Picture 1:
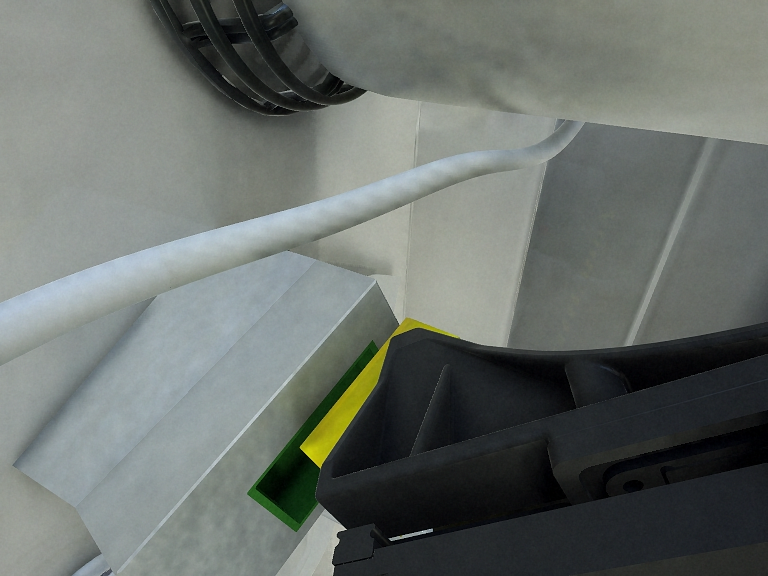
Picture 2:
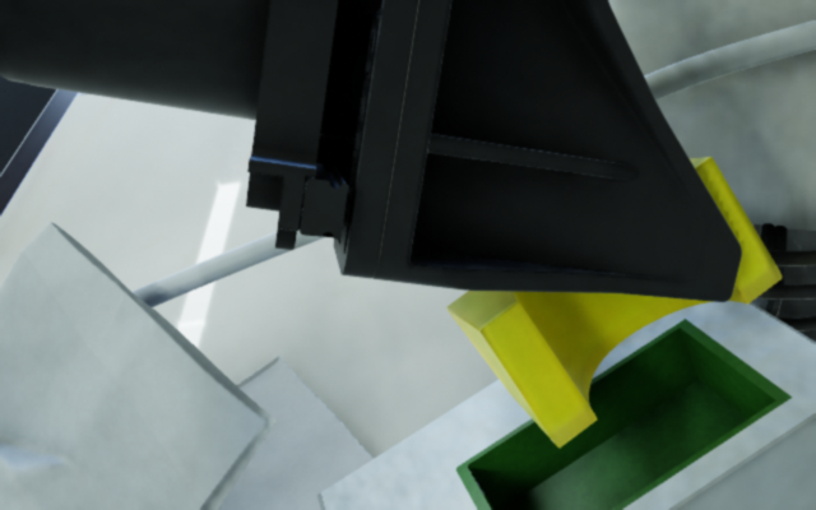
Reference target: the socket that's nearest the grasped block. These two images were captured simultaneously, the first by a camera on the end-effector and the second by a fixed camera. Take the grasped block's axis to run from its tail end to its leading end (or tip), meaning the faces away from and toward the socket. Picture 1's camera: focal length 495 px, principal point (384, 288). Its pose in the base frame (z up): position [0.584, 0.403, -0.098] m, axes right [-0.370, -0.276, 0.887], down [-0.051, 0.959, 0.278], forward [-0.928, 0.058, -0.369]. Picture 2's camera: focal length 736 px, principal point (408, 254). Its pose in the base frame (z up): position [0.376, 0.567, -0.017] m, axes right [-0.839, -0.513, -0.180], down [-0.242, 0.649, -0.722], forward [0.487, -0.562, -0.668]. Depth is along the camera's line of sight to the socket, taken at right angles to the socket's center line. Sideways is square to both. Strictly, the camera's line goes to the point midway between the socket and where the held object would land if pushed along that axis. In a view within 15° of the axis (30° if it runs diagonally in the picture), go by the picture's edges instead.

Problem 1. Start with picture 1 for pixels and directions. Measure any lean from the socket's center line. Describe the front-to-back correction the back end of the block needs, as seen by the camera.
Leaning away from the camera

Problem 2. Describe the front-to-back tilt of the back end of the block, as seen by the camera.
Leaning toward the camera

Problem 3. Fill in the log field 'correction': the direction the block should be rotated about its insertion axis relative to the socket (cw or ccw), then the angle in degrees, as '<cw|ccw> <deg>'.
cw 2

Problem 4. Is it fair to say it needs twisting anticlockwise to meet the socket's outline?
No
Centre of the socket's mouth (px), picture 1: (335, 435)
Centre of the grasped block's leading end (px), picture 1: (377, 403)
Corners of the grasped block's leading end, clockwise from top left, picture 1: (405, 317), (444, 366), (348, 492), (297, 447)
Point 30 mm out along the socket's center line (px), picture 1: (391, 472)
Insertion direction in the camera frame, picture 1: [-0.72, -0.25, 0.65]
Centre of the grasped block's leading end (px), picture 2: (637, 343)
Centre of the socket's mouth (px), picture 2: (609, 435)
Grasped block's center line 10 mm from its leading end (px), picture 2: (616, 310)
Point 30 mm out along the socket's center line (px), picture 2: (565, 344)
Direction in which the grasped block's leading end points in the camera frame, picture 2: [0.56, 0.79, 0.24]
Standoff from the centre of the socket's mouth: 12 mm
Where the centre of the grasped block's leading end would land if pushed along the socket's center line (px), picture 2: (652, 379)
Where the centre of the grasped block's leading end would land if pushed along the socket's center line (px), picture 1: (355, 390)
